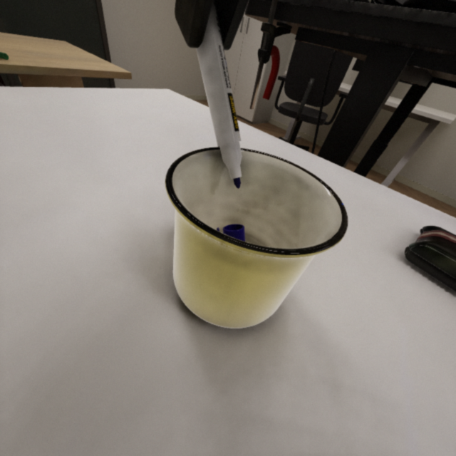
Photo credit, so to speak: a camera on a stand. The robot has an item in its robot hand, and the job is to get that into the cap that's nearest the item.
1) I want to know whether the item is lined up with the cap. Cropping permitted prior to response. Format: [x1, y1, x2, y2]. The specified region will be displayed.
[190, 130, 310, 250]
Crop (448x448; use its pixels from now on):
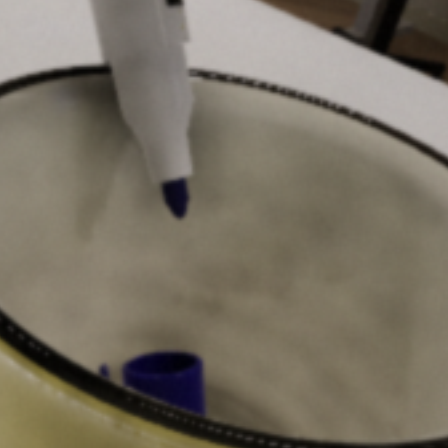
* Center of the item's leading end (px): (180, 219)
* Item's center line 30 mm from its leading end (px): (144, 43)
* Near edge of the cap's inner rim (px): (162, 374)
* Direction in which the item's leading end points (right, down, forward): [0.22, 0.92, 0.33]
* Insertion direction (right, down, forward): [0.09, 0.95, 0.31]
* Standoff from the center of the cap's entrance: 26.9 mm
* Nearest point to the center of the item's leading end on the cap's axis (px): (149, 222)
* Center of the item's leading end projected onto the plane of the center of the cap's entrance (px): (191, 360)
